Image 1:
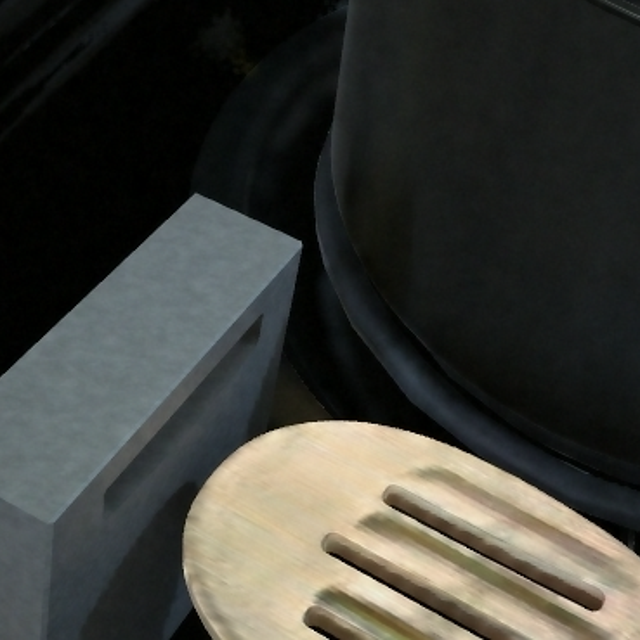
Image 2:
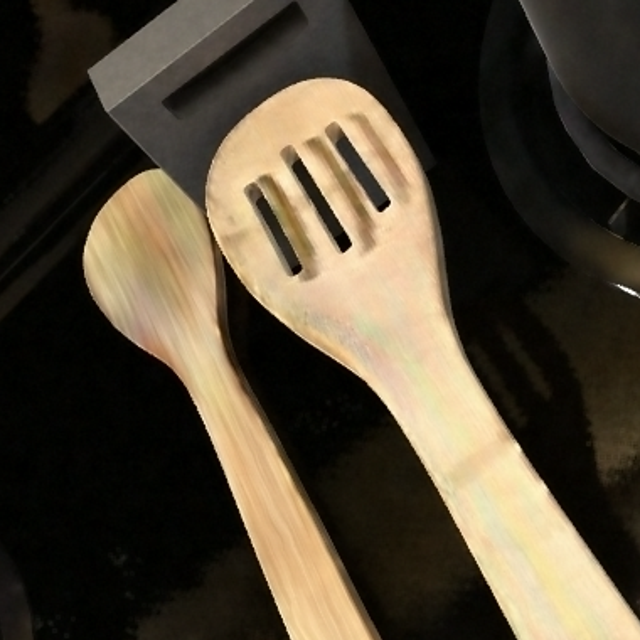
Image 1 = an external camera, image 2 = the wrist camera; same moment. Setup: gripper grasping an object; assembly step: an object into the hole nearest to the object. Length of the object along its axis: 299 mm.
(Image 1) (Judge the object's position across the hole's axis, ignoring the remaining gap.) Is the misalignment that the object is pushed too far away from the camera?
Yes

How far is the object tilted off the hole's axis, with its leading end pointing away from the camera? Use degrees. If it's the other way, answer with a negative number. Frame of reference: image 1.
+0.6

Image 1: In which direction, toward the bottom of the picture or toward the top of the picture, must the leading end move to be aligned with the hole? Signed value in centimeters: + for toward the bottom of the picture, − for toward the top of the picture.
-0.8

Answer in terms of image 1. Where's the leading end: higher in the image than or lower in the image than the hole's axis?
lower

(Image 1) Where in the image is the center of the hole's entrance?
(187, 415)

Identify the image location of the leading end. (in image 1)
(209, 484)

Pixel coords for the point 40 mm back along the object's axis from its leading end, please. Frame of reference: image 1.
(434, 601)

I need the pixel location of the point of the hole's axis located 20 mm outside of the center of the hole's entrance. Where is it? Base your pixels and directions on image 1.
(298, 472)

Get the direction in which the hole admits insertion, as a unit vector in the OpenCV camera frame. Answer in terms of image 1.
[-0.88, -0.40, 0.27]

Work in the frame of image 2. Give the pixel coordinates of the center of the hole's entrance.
(238, 65)

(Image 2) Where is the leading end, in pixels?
(264, 110)

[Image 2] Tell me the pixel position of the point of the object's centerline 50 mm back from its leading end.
(326, 213)

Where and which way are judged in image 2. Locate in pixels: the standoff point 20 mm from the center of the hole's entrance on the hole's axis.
(261, 103)

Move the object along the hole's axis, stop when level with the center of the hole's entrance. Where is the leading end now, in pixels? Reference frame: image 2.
(257, 99)

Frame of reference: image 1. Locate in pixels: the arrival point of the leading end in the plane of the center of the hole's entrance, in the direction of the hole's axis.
(176, 467)

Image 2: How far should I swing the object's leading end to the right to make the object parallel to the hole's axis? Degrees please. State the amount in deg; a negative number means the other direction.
-0.2
